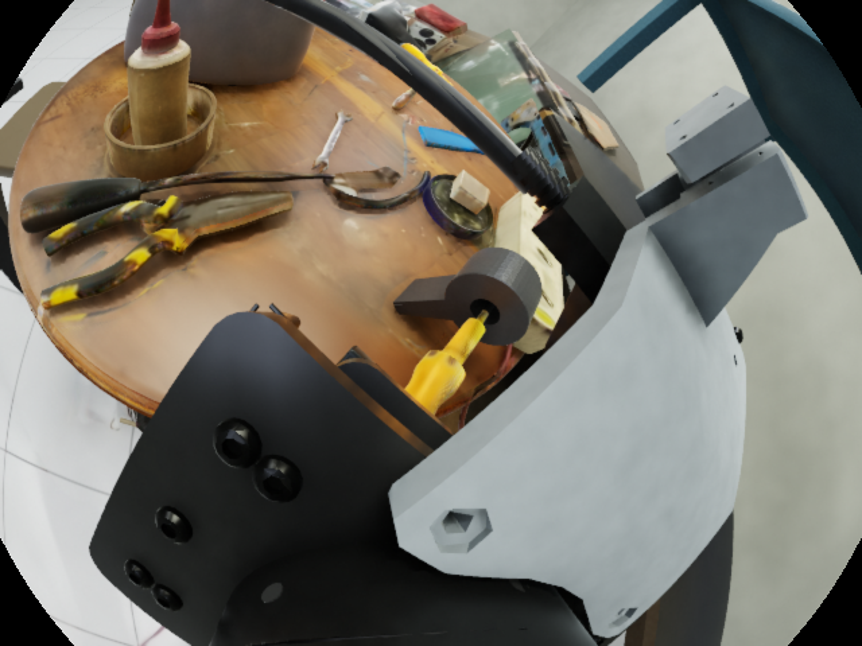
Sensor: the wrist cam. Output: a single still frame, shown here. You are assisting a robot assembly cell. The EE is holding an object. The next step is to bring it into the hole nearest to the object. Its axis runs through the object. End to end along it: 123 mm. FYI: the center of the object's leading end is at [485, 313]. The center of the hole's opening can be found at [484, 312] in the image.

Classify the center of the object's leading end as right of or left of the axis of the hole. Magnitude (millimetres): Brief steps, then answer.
Leading end at [485, 313], hole at [484, 312]
Gap along the axis ≈ 0.3 mm
Pushed straight in, it lands at [485, 312]
Its miss has a component of 0.9 px right
Scale that way ≈ 1.86 px/mm
Offset = 0.9 / 1.86 = 0.5 mm
Final answer: right, 0.5 mm

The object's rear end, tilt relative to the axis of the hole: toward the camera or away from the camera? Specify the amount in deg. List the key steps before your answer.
If it were straight, the object would be seen about 45° from end-on
It's seen about 50° from end-on
Its rear end leans 50 - 45 = 5° away from the camera, so its leading end points toward the camera
Final answer: away, 5°

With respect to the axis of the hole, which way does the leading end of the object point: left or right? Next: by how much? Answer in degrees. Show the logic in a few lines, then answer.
Leading end at [485, 313]
50 mm back along its center line: [435, 381]
If it were straight, that would be at [442, 381]
The difference has a component of 5.3 px left
At about 2.22 px/mm, that's 5.3 / 2.22 = 2.4 mm
Its rear end leans asin(2.4 / 50) = 3° that way, so its leading end points right
Final answer: right, 3°
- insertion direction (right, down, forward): [0.48, -0.62, 0.61]
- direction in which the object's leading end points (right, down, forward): [0.54, -0.64, 0.55]
